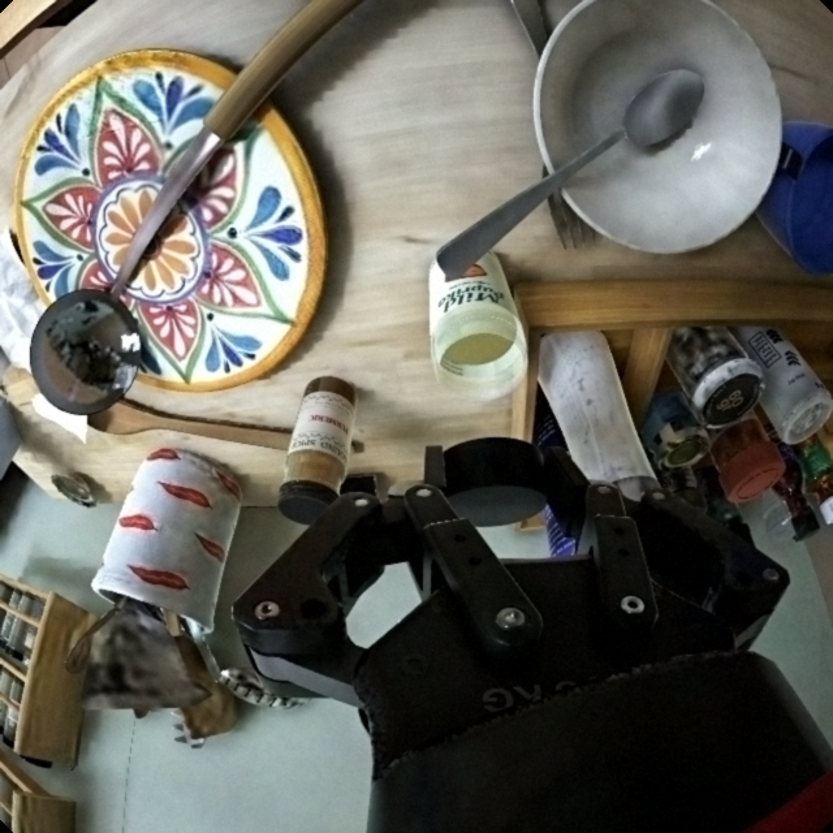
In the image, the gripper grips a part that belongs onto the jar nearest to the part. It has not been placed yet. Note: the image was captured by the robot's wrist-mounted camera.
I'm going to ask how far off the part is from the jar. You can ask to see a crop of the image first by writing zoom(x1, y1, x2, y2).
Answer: zoom(310, 240, 600, 530)
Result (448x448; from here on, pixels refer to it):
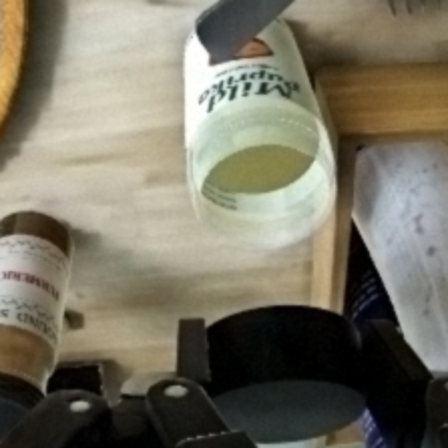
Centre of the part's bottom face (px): [276, 348]
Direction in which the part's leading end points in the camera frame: [0.02, -0.82, 0.57]
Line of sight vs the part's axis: 63 deg
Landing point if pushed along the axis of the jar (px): [264, 256]
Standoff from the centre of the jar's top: 37.0 mm
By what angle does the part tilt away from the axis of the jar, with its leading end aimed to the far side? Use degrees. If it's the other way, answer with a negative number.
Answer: -7
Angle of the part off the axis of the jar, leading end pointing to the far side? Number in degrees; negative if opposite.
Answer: -7
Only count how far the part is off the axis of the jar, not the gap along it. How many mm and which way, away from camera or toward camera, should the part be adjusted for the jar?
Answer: 24.8 mm toward the camera.
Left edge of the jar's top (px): [193, 209]
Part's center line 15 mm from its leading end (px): [279, 396]
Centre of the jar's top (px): [265, 199]
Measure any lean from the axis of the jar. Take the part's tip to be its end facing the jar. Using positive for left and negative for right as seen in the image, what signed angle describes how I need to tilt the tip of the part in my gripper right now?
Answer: 2°
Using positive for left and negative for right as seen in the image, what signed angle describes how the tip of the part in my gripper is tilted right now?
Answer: -2°
